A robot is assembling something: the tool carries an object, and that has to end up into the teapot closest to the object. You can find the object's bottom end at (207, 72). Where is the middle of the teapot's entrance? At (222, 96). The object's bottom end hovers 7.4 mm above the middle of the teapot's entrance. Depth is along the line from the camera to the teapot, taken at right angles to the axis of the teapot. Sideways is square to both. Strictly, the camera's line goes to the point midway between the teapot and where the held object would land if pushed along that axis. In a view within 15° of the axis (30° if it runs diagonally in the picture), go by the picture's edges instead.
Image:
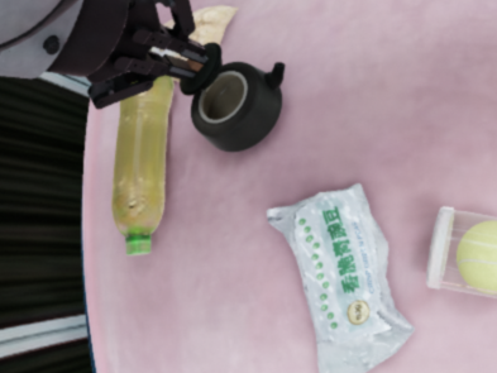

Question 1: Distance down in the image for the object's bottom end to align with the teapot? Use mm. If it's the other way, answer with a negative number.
11.1

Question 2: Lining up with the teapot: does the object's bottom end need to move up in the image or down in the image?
Down

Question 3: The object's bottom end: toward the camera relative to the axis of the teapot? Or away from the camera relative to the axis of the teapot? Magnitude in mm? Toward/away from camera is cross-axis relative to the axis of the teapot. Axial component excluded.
Away, 32.3 mm

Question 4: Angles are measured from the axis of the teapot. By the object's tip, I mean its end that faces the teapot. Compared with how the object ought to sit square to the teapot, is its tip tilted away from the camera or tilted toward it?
Toward it

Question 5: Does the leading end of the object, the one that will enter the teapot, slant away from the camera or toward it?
toward

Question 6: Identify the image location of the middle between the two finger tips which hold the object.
(192, 61)

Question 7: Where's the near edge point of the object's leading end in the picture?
(216, 79)

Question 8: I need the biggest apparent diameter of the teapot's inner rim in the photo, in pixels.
51 px

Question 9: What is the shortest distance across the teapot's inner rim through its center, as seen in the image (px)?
35 px

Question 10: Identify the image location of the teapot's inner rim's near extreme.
(236, 107)

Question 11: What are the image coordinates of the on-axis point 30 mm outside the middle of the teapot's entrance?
(207, 86)

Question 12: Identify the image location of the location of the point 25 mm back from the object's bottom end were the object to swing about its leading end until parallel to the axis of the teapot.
(195, 63)
